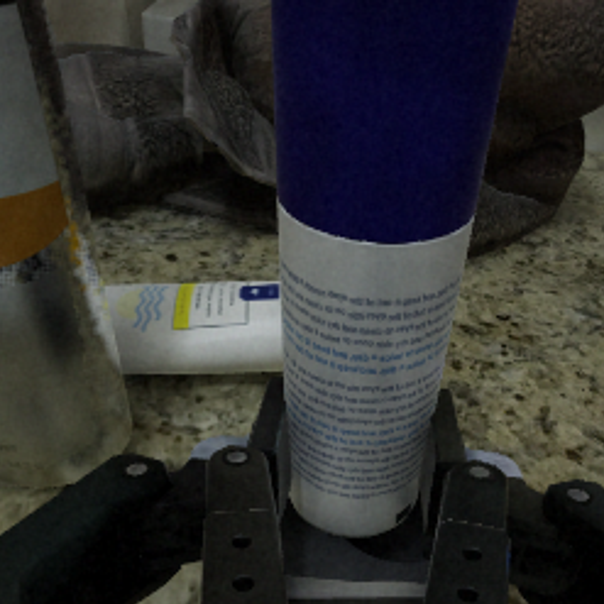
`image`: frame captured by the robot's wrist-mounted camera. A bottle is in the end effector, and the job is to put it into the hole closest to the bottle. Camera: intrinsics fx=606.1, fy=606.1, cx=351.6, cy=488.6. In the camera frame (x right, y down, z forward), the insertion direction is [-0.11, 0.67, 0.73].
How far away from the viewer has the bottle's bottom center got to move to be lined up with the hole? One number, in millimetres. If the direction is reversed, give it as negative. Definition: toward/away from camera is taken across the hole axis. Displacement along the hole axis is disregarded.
-1.2
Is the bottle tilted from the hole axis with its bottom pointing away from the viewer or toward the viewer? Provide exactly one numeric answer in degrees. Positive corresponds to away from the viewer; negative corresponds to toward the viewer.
1
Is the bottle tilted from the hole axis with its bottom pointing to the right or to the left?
right
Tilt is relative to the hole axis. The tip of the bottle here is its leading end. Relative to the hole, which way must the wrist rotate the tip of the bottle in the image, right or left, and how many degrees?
Left, 3 degrees
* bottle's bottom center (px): (352, 491)
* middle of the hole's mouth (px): (396, 506)
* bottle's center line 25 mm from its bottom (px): (357, 427)
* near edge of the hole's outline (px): (387, 560)
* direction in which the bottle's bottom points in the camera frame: [-0.06, 0.67, 0.74]
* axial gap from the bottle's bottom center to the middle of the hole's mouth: 0.9 mm
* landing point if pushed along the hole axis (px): (351, 494)
